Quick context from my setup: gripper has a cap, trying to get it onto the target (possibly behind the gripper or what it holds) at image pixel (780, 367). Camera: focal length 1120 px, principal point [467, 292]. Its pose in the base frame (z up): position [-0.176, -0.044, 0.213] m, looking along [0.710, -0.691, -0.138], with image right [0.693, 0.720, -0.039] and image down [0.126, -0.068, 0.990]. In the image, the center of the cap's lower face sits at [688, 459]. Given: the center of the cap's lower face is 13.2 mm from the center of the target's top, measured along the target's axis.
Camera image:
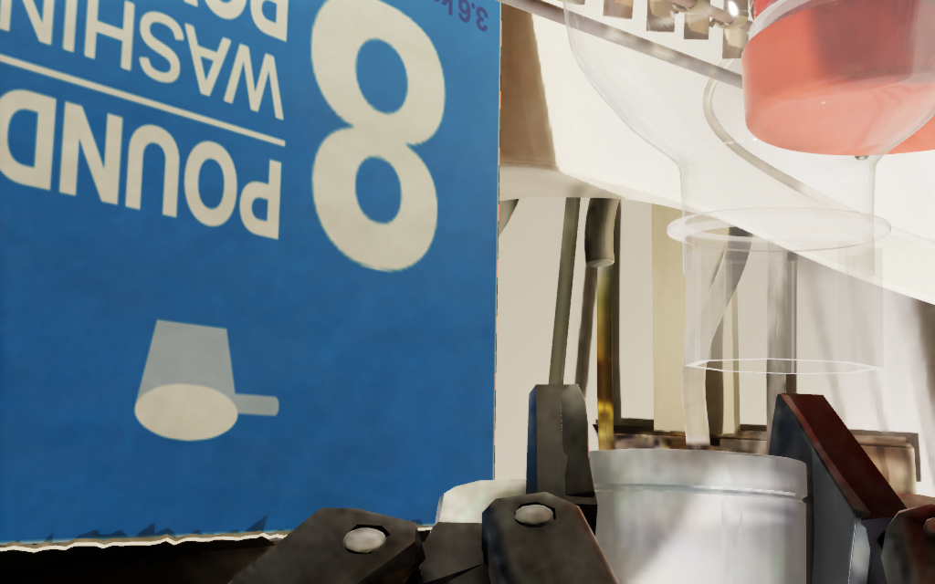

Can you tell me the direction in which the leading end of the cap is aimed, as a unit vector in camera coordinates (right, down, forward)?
[0.05, -0.97, 0.22]

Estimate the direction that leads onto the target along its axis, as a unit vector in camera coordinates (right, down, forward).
[0.04, -0.99, 0.14]

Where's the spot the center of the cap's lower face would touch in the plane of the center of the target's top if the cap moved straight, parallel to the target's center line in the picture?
[689, 363]

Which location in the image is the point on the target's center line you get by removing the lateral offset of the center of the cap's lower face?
[780, 463]

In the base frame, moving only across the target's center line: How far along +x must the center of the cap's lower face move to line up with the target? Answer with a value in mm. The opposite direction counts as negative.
+9.2

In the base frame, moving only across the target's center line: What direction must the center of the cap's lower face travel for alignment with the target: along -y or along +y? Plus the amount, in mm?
8.7 mm +y

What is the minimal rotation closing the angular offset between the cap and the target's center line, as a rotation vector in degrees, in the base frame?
[3, 4, 0]

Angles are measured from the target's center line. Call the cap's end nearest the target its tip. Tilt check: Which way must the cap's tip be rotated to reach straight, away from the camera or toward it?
The tip must be rotated 5° toward the camera.

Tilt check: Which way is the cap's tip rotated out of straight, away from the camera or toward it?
The tip is rotated 5° away from the camera.

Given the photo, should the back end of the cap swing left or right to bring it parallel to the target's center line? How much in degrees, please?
1° left
